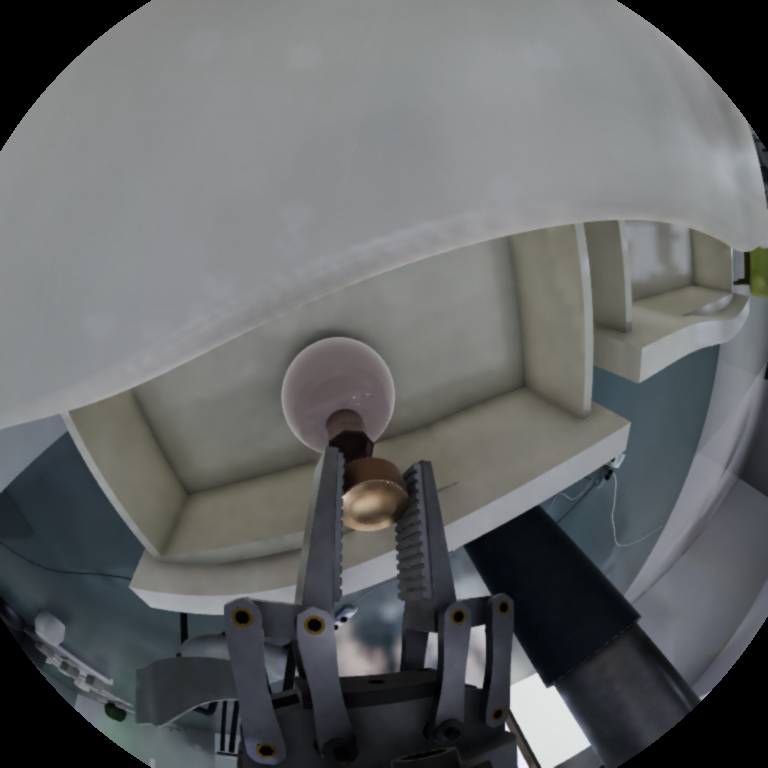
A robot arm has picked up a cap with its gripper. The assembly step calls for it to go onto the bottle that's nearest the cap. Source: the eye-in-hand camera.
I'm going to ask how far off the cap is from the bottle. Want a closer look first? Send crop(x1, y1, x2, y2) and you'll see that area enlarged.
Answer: crop(300, 400, 450, 550)
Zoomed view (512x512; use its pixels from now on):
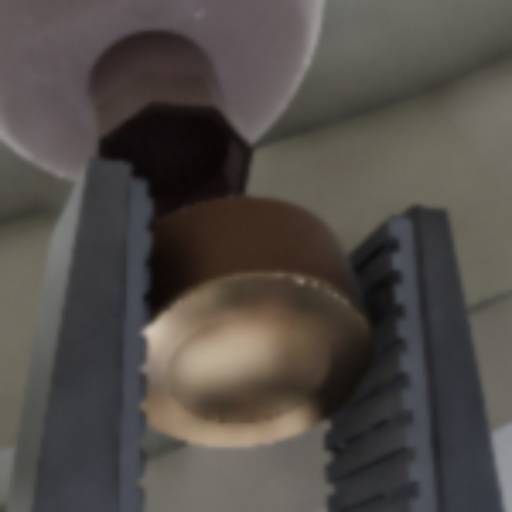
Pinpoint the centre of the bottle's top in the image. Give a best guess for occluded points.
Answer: [172, 173]
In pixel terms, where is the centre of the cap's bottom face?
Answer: [231, 285]
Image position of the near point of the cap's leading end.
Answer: [208, 196]
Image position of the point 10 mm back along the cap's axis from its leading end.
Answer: [244, 343]
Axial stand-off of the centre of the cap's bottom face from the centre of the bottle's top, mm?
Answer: 26.8 mm
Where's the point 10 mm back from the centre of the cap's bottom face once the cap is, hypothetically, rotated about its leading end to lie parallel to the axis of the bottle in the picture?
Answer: [247, 336]
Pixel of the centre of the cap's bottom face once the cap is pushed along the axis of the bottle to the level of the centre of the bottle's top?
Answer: [199, 174]
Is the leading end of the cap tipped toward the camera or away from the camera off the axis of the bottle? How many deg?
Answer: toward, 5°
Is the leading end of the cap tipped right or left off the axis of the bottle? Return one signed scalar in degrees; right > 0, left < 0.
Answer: 3
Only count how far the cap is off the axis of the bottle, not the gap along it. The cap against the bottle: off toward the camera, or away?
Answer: away
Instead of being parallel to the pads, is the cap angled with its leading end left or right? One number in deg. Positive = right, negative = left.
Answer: 0
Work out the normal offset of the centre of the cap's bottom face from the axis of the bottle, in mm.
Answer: 4.0 mm
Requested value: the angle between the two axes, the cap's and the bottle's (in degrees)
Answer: 6°
